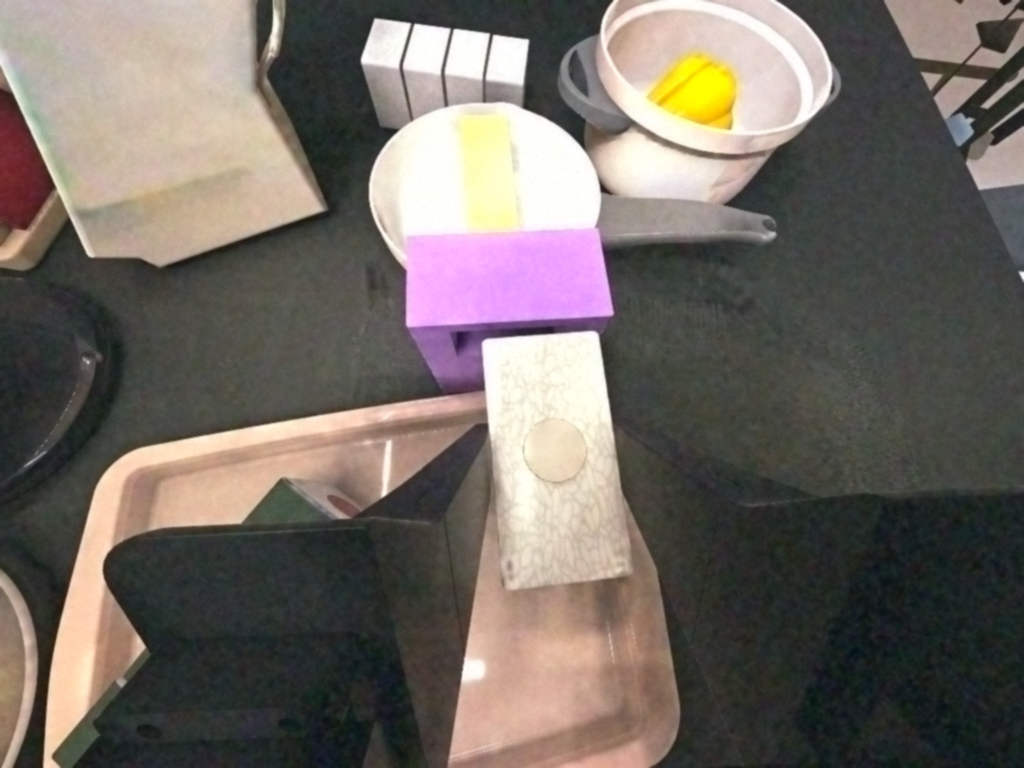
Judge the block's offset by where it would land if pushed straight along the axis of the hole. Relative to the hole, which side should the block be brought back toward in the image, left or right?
Left
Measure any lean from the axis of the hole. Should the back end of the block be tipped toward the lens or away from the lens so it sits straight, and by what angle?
Toward the lens, 4.7°
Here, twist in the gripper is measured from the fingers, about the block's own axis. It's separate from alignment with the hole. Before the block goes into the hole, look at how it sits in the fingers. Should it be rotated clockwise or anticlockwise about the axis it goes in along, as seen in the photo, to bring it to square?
It should be rotated anticlockwise.
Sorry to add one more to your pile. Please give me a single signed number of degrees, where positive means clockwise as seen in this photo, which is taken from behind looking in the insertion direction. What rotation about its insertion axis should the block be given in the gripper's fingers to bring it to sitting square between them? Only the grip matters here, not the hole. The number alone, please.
-4.0
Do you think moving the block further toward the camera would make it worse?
Yes
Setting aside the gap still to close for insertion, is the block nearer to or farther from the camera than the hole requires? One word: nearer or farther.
nearer
